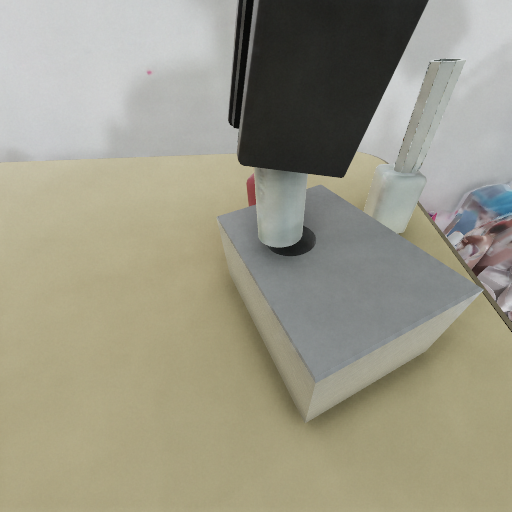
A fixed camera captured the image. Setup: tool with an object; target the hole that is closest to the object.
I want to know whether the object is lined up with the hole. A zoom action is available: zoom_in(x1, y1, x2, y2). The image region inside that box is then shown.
zoom_in(210, 150, 380, 320)
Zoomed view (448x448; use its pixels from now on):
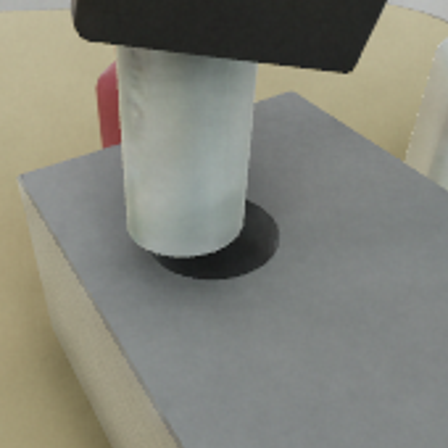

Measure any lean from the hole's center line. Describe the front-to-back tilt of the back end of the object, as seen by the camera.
Leaning away from the camera

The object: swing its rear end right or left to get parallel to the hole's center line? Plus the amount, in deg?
Left, 0.6°

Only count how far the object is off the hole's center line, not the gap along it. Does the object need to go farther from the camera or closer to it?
Farther from the camera, by 2.6 mm.
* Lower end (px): (184, 230)
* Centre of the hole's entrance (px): (210, 233)
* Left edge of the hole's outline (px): (143, 233)
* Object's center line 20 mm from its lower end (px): (184, 83)
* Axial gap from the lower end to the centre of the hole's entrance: 2.6 mm
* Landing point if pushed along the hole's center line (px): (184, 245)
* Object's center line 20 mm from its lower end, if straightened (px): (182, 87)
